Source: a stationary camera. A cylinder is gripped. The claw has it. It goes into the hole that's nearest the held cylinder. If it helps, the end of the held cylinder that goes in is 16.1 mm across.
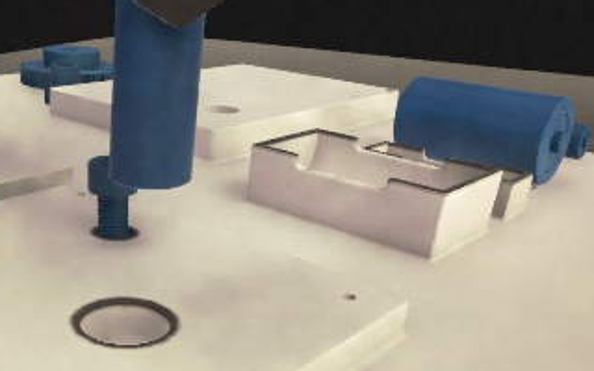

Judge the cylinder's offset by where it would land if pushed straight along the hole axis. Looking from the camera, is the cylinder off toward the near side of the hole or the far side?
Far side
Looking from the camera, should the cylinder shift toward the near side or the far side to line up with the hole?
Near side
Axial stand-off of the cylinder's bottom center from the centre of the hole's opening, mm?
28.2 mm
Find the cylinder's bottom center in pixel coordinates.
(150, 180)
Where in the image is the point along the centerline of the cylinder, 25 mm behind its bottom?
(158, 45)
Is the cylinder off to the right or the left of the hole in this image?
The right
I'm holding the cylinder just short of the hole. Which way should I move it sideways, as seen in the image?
Left.
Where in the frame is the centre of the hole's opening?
(125, 321)
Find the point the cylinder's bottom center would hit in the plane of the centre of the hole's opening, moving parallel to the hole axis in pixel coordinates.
(145, 311)
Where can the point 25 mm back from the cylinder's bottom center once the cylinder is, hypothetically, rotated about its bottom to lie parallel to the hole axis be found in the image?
(155, 45)
